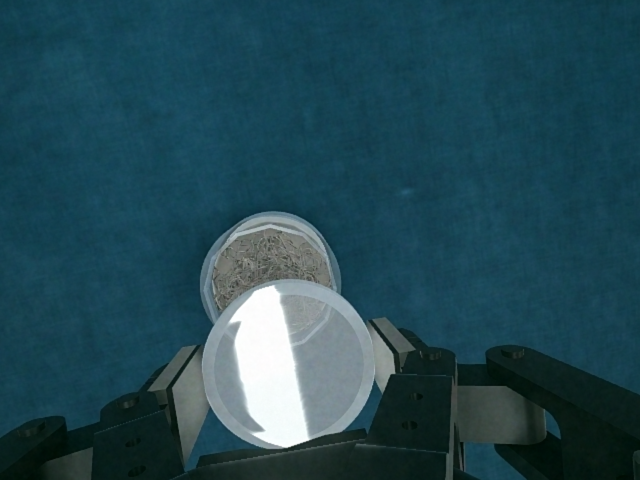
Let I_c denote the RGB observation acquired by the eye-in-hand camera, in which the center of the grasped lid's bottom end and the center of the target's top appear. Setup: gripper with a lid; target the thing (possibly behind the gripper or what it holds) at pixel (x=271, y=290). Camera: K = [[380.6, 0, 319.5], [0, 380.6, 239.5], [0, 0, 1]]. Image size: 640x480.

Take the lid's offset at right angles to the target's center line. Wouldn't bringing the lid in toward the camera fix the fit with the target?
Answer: Yes

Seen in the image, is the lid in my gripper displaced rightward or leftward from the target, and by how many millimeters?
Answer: Rightward, 9.1 mm

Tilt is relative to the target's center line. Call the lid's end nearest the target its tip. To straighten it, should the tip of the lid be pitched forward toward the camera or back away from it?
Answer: The tip should be pitched forward toward the camera.
